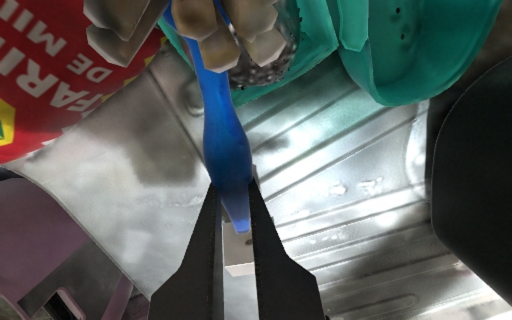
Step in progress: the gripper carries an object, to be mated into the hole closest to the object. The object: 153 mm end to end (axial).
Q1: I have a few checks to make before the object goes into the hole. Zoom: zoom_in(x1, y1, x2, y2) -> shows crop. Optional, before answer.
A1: zoom_in(190, 190, 290, 290)
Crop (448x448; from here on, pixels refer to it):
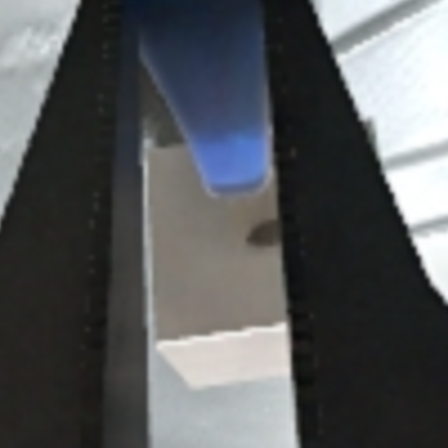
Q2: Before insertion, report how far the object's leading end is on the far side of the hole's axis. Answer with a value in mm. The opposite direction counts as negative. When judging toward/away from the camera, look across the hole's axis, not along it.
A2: 0.0
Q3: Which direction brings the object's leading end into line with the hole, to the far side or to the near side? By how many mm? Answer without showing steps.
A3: 0.0 mm
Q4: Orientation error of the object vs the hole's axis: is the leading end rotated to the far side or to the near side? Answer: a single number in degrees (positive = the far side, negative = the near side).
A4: 6
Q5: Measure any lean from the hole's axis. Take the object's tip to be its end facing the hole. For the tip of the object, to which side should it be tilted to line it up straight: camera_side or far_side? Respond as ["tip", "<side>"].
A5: ["tip", "camera_side"]
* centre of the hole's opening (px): (281, 204)
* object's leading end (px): (237, 179)
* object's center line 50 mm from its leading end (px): (212, 70)
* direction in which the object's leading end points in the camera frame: [0.00, 0.47, 0.88]
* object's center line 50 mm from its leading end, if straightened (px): (192, 24)
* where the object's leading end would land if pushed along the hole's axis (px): (247, 214)
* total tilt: 6°
